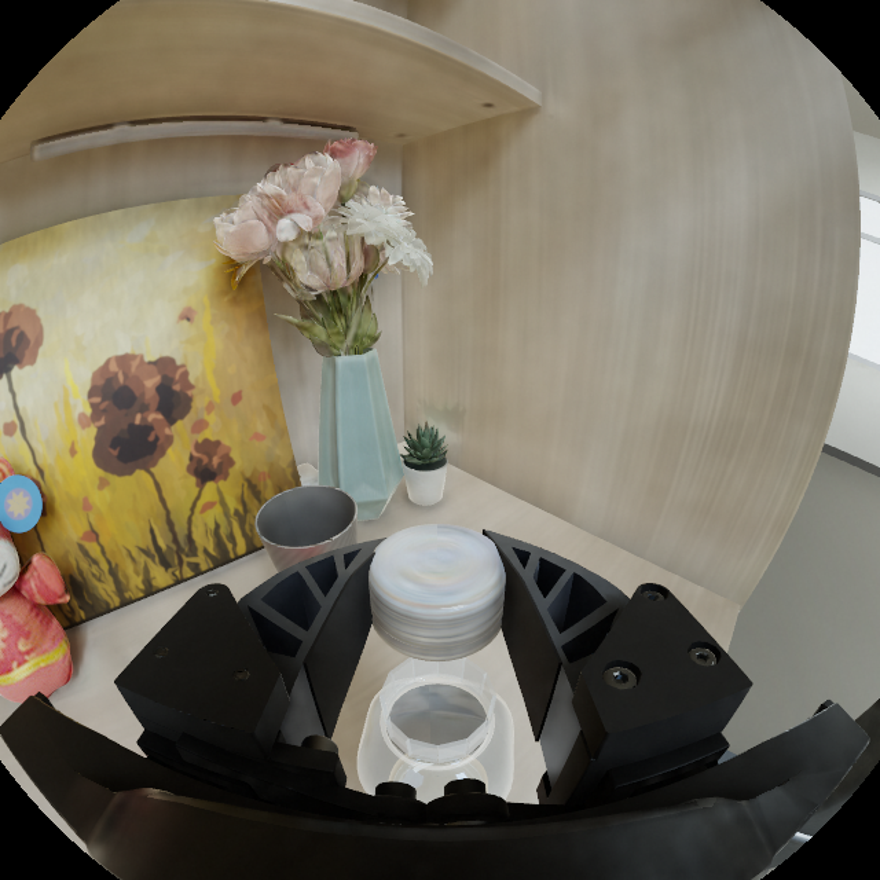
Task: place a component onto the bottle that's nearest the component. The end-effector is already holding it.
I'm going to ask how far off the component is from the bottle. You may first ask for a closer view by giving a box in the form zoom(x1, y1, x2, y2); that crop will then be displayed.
zoom(270, 500, 610, 840)
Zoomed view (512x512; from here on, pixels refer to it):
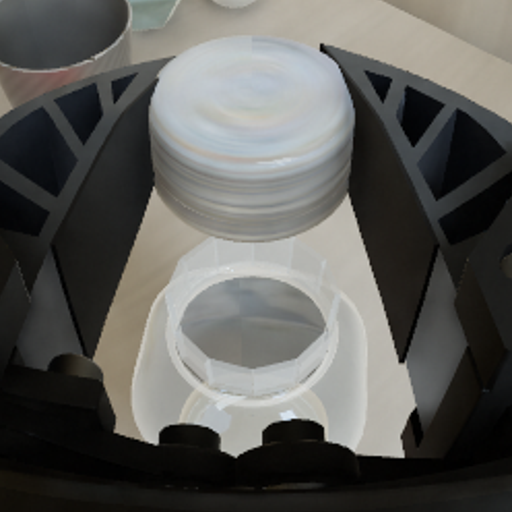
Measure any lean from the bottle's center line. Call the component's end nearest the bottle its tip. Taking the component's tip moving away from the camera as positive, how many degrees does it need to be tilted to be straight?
5.0°
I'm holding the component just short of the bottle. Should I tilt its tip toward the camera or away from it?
Away from the camera.
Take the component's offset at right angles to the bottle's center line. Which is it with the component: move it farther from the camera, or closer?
Move it closer to the camera, 22.4 mm.
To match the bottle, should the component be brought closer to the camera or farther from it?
Closer
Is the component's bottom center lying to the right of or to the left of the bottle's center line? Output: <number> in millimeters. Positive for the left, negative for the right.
0.1
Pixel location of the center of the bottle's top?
x=252, y=297
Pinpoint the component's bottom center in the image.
x=252, y=165
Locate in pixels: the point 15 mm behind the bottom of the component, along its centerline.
x=252, y=111
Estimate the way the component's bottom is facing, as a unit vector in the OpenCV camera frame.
[0.00, 0.94, 0.35]
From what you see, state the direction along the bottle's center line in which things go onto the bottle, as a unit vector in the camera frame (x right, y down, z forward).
[-0.01, 0.90, 0.43]
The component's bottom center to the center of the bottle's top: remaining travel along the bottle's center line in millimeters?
17.1 mm
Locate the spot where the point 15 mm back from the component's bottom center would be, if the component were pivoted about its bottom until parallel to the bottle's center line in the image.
x=252, y=116
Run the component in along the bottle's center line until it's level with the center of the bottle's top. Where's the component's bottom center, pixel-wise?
x=252, y=210
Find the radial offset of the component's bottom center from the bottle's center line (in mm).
22.4 mm
